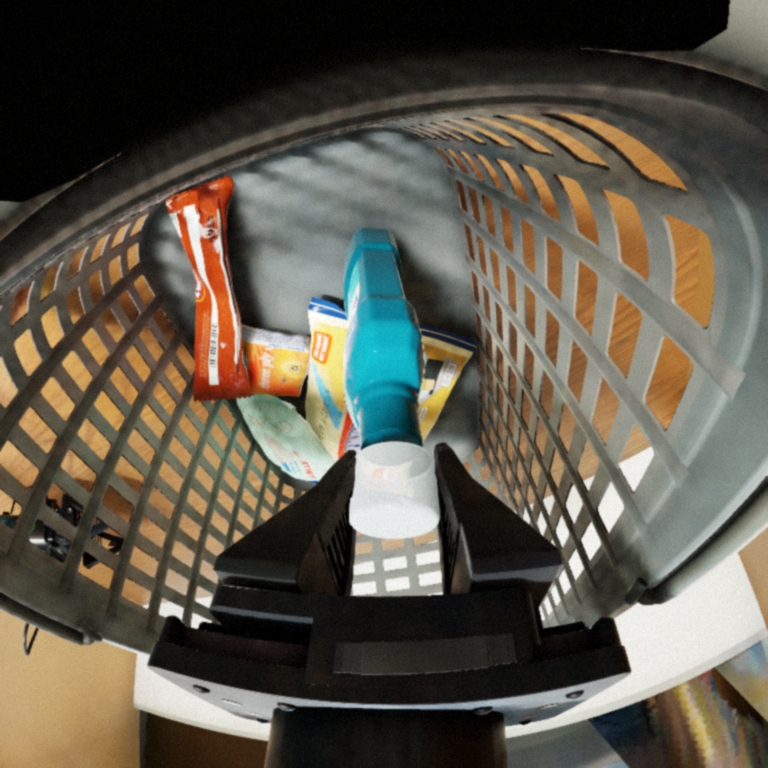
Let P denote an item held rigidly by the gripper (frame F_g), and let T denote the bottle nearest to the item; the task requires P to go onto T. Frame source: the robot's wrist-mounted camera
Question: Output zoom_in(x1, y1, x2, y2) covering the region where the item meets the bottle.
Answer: zoom_in(300, 440, 460, 600)
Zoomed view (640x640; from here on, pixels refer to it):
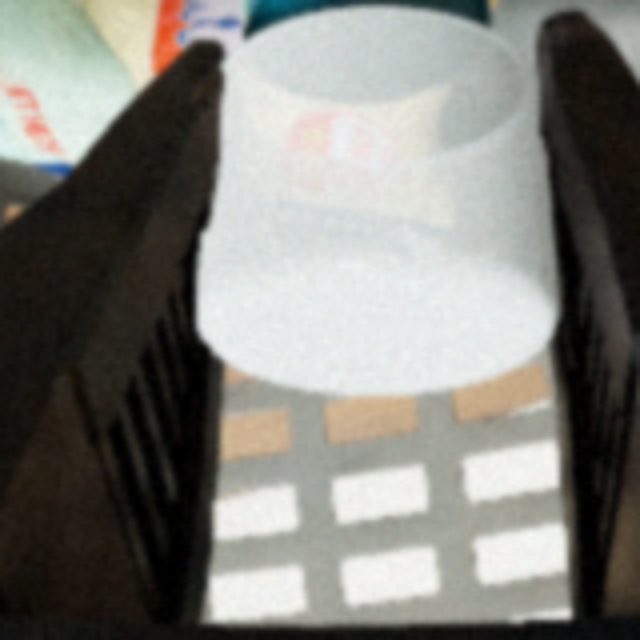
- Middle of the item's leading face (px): [376, 92]
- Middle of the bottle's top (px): [369, 41]
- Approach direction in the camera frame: [-0.08, -0.68, 0.73]
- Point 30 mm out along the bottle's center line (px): [399, 297]
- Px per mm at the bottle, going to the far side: 5.8
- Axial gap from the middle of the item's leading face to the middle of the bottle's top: 7 mm
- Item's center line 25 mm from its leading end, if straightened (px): [402, 312]
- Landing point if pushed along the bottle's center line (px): [369, 41]
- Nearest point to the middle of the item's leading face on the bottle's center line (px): [375, 93]

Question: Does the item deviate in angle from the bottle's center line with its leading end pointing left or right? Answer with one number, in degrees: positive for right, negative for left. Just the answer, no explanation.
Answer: +5.5

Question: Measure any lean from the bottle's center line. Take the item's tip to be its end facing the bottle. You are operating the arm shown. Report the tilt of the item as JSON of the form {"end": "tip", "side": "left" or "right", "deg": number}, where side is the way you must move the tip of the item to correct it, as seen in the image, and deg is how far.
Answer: {"end": "tip", "side": "left", "deg": 5.5}

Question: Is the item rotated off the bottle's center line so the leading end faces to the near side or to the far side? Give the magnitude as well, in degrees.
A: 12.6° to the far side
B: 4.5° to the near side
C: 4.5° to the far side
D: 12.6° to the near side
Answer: B

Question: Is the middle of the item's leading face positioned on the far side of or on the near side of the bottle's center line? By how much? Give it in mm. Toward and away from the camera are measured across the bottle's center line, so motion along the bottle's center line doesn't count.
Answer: 0 mm
